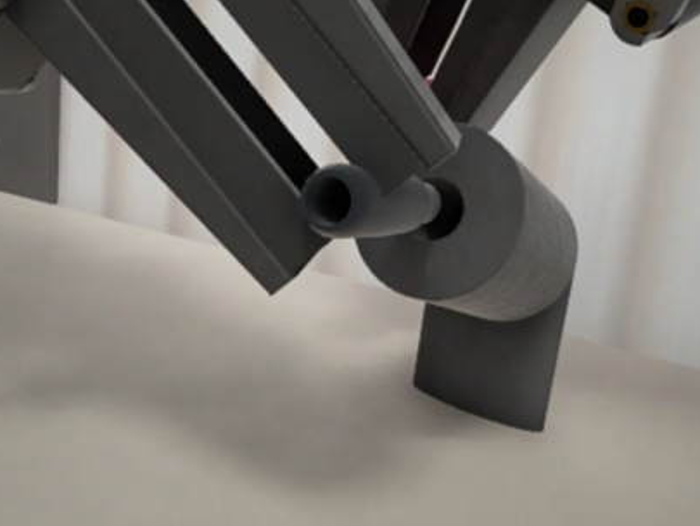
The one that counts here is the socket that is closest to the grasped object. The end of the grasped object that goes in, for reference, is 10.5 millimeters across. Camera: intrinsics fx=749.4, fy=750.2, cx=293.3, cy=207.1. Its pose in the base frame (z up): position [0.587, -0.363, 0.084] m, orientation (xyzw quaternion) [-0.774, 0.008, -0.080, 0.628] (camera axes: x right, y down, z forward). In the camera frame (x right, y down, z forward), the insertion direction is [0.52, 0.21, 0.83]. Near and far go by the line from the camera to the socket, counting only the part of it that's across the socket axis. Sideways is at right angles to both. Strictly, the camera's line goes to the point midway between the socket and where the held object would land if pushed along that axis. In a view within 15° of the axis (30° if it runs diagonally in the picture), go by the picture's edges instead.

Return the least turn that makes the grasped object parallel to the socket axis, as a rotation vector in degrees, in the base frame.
[-9, 4, -11]

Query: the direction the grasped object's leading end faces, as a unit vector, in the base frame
[0.51, 0.85, -0.14]

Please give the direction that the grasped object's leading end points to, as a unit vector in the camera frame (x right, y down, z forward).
[0.39, 0.00, 0.92]

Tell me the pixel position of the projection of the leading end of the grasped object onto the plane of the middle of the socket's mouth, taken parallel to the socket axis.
(429, 208)

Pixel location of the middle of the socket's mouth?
(432, 208)

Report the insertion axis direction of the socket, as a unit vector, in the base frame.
[0.64, 0.70, -0.31]

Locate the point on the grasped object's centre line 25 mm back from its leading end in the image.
(383, 202)

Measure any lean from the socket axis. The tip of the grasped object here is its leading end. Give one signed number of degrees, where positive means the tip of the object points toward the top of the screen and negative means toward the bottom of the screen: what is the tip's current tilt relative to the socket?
6.3

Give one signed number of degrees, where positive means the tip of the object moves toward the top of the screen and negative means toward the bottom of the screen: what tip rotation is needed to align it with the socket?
-6.3

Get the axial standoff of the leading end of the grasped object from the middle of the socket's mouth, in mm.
5.0

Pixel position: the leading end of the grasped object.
(420, 203)

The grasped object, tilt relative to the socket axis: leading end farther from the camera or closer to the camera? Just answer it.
farther
